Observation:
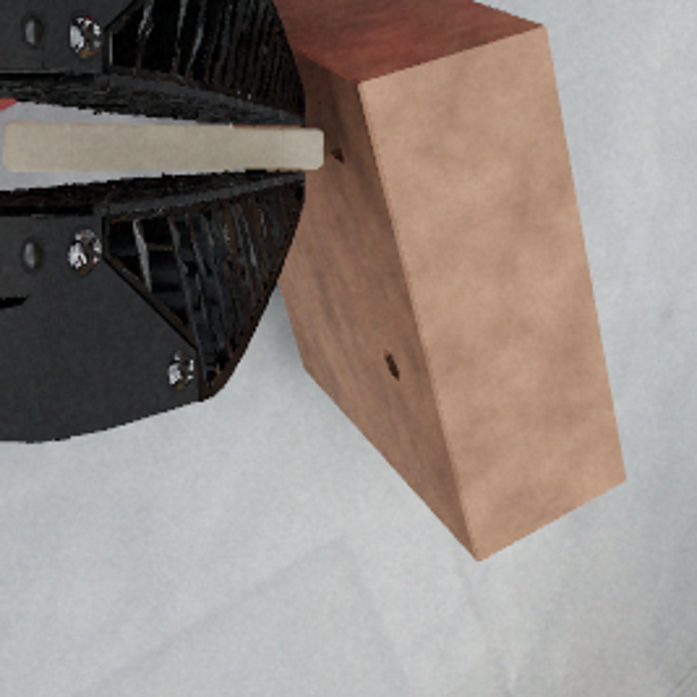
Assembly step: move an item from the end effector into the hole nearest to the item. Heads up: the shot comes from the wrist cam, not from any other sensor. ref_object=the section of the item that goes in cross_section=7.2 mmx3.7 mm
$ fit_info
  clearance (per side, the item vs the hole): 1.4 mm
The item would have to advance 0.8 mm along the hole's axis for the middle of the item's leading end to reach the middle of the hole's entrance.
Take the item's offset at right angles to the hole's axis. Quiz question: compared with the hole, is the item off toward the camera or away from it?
Away from it
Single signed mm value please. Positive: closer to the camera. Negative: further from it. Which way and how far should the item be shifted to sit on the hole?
5.8
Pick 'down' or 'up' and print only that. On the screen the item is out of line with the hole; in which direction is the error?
down
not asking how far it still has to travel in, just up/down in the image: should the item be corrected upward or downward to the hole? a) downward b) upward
b
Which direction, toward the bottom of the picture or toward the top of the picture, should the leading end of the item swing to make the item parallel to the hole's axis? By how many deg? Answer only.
19° up
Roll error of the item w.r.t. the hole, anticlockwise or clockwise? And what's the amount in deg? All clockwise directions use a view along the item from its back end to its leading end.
Can't tell exactly from this view: somewhere between 2° clockwise and 27° anticlockwise. I'd look again from closer, or from another side.
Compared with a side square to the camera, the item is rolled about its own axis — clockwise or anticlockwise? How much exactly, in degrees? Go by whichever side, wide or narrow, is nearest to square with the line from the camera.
Unclear from this view: somewhere between 24° clockwise and 5° anticlockwise. A closer look or another angle would help.
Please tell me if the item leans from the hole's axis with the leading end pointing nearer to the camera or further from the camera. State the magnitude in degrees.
2° further
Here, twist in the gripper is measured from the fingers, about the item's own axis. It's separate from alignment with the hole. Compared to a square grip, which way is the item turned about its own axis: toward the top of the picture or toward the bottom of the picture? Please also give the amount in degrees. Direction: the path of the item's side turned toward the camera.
Unclear from this view: somewhere between 12° up and 16° down. I'd look again from closer, or from another side.
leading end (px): [321, 148]
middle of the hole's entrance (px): [330, 132]
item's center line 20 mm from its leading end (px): [193, 147]
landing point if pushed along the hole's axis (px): [326, 147]
